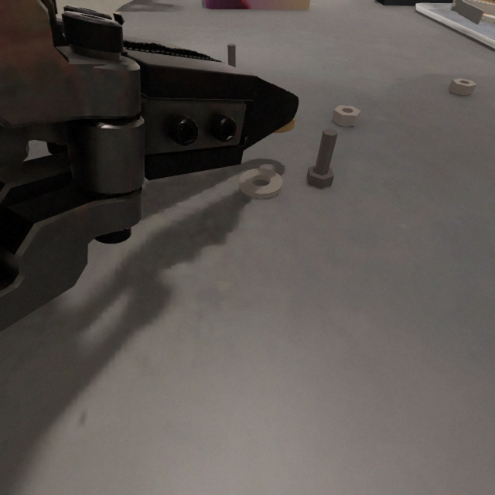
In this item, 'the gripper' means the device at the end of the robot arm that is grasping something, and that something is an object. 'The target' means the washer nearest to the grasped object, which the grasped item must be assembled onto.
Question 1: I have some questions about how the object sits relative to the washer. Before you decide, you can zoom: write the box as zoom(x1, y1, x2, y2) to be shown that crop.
zoom(210, 110, 330, 230)
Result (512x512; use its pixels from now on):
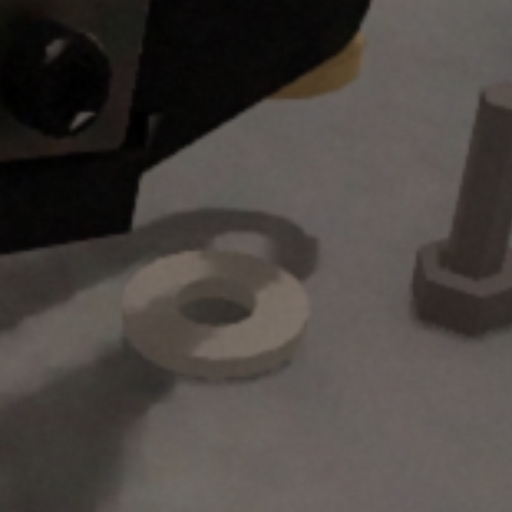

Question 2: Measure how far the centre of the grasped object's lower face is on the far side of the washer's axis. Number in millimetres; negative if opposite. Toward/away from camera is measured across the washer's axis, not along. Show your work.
Leading end at (276, 59), washer at (215, 301)
Gap along the axis ≈ 15.9 mm
Pushed straight on, it lands at (261, 232)
Its miss has a component of 72.0 px away from the camera
Scale that way ≈ 6.4 px/mm
Offset = 72.0 / 6.4 = 11.2 mm
So: 11.2

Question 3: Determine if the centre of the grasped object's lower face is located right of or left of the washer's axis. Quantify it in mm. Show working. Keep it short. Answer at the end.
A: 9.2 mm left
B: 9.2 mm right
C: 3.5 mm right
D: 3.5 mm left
Leading end at (276, 59), washer at (215, 301)
Gap along the axis ≈ 15.9 mm
Pushed straight on, it lands at (261, 232)
Its miss has a component of 40.3 px right
Scale that way ≈ 11.37 px/mm
Offset = 40.3 / 11.37 = 3.5 mm
So: C
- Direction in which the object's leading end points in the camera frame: [0.00, 0.68, 0.74]
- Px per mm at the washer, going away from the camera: 6.9
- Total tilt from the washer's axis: 1°
